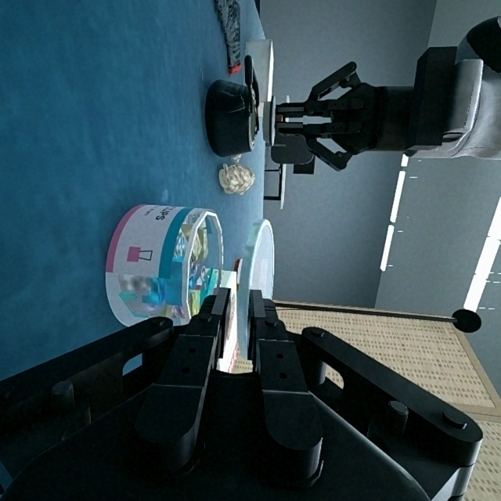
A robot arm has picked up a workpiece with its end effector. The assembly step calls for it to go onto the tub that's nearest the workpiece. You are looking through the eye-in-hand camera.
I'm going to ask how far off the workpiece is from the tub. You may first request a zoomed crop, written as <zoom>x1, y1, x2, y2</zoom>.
<zoom>120, 100, 370, 350</zoom>
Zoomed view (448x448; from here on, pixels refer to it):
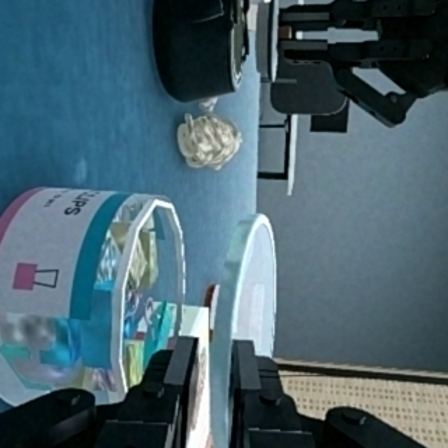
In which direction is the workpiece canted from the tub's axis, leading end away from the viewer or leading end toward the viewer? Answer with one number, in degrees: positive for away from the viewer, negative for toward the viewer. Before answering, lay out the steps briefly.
If it were straight, the workpiece would be seen about 84° from end-on
It's seen about 79° from end-on
Its tail end leans 84 - 79 = 5° toward the viewer, so its leading end points away from the viewer
=> +5
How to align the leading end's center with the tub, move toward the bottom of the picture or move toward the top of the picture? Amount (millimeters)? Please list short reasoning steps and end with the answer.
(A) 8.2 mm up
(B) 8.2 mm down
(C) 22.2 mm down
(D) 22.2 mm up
Leading end at (243, 336), tub at (159, 309)
Gap along the axis ≈ 38.6 mm
Pushed straight on, it lands at (153, 328)
Its miss has a component of 19.2 px toward the bottom of the picture
Scale that way ≈ 2.33 px/mm
Offset = 19.2 / 2.33 = 8.2 mm
=> A
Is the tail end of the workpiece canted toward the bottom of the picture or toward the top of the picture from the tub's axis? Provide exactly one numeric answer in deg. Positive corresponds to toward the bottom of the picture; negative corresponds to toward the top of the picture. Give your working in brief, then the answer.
Leading end at (243, 336)
10 mm back along its center line: (266, 338)
If it were straight, that would be at (267, 338)
The difference has a component of 0.2 px toward the bottom of the picture
At about 2.44 px/mm, that's 0.2 / 2.44 = 0.1 mm
Its tail end leans asin(0.1 / 10) = 1° that way, so its leading end points toward the top of the picture
=> +1
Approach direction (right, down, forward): [-0.99, -0.07, 0.13]
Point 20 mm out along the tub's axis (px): (203, 313)
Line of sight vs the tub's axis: 74°
